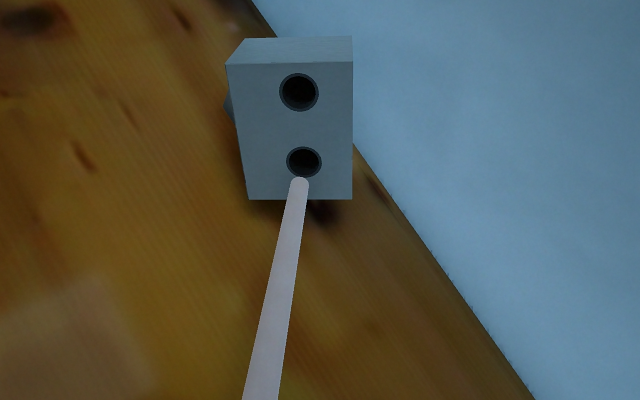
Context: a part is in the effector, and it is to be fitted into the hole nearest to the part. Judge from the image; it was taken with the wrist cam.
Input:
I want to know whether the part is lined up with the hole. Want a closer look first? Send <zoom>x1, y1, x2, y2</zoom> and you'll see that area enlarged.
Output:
<zoom>220, 100, 360, 240</zoom>
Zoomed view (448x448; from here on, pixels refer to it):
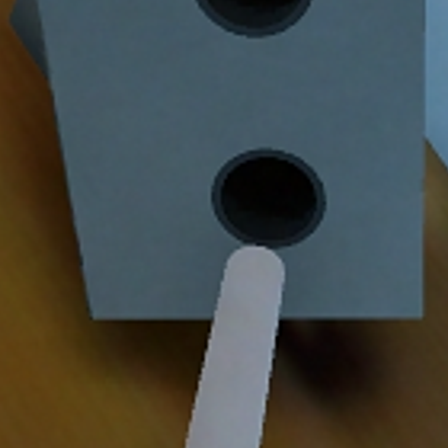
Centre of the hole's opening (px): [268, 200]
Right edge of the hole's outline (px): [316, 208]
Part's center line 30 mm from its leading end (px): [228, 413]
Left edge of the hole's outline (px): [220, 191]
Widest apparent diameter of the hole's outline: 97 px
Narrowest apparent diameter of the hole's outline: 83 px
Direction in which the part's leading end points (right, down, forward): [0.05, -0.53, 0.85]
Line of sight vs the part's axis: 30 degrees
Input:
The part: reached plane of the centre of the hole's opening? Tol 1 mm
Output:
No
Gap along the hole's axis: 20.7 mm
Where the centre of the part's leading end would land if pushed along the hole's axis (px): [269, 186]
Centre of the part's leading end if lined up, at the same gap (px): [254, 284]
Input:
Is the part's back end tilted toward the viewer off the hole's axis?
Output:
Yes
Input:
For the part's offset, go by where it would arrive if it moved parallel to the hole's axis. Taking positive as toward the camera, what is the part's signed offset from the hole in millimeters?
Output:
+2.1 mm
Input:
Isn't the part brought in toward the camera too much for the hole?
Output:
Yes
